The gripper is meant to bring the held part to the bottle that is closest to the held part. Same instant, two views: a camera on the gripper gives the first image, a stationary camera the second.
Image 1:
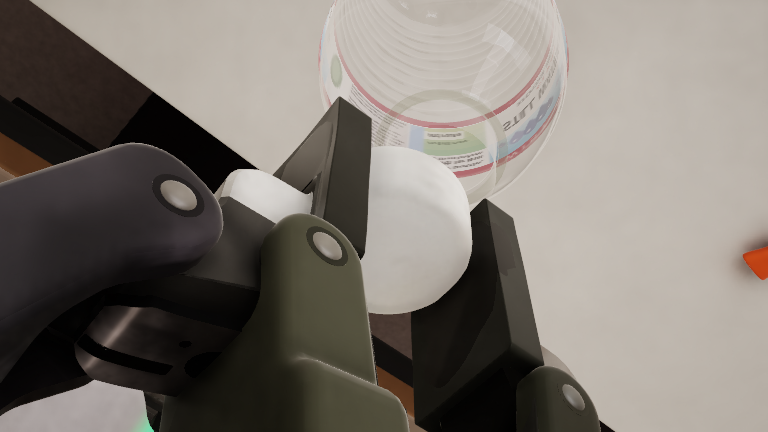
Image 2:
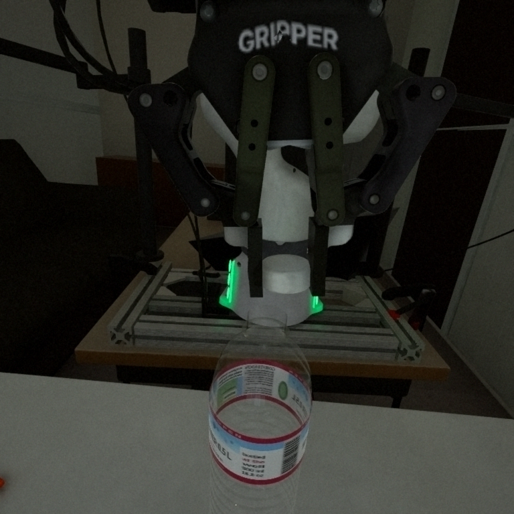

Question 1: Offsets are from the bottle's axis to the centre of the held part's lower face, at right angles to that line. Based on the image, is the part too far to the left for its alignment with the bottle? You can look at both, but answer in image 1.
Yes
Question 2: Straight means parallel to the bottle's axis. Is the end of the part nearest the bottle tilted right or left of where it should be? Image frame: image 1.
left
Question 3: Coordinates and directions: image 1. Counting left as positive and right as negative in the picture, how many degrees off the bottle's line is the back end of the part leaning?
-5°
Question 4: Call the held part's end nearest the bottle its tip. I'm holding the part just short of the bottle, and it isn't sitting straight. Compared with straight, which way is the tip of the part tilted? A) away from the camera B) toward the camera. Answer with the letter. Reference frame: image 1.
B
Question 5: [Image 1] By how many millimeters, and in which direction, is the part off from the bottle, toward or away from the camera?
1.7 mm toward the camera
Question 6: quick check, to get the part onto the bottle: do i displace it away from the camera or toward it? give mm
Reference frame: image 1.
away from the camera, 1.7 mm
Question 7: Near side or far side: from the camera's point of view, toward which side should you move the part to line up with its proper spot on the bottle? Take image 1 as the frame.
Far side
